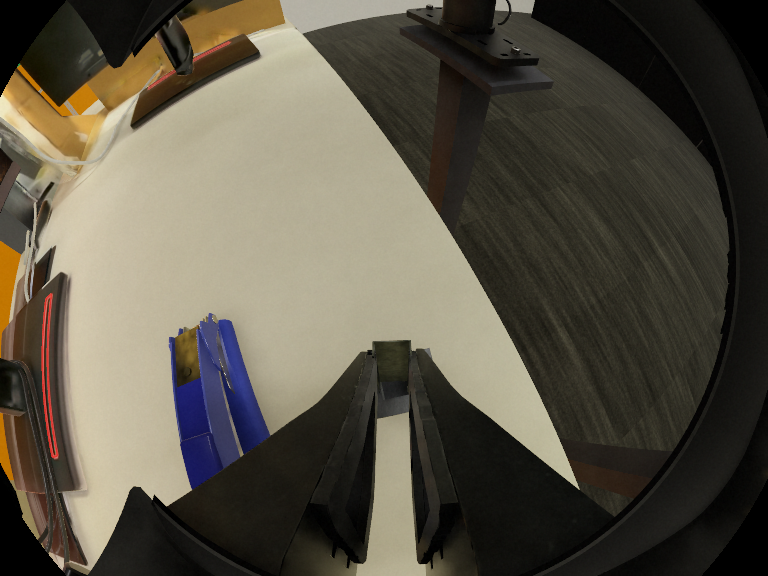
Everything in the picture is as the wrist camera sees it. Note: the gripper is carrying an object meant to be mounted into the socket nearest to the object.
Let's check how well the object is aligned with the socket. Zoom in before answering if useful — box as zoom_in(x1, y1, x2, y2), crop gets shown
zoom_in(360, 330, 460, 430)
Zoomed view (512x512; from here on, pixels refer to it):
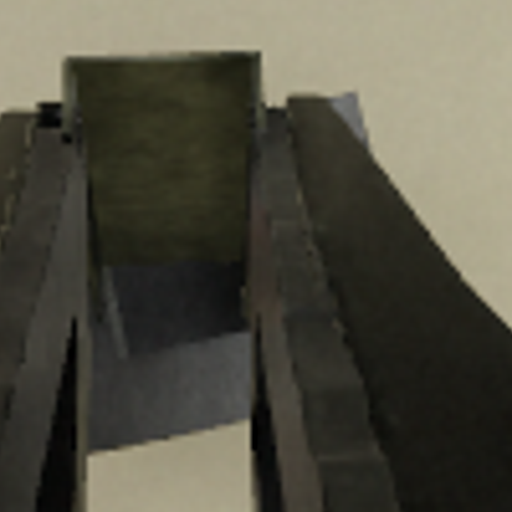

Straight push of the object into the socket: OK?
No. Tilt the object's tail end 18° down in the image, pivoting on its lower end. Turn it 11° counterclockwise, as seen from its tail end. Shift the object 0.2 cm right. Then slide it straight in.

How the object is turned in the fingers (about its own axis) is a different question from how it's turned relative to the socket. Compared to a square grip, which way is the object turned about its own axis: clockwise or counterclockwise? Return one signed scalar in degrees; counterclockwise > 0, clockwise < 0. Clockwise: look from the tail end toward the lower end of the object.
1
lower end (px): (173, 290)
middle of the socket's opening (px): (200, 286)
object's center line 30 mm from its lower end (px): (164, 121)
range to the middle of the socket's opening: 12.8 cm

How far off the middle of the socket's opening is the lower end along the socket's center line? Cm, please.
Hard to tell when looking along the axis: roughly 0 to 0.8 cm. A side view would help.
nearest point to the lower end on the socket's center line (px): (200, 283)
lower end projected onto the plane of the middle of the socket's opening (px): (174, 292)
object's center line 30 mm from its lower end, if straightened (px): (167, 270)
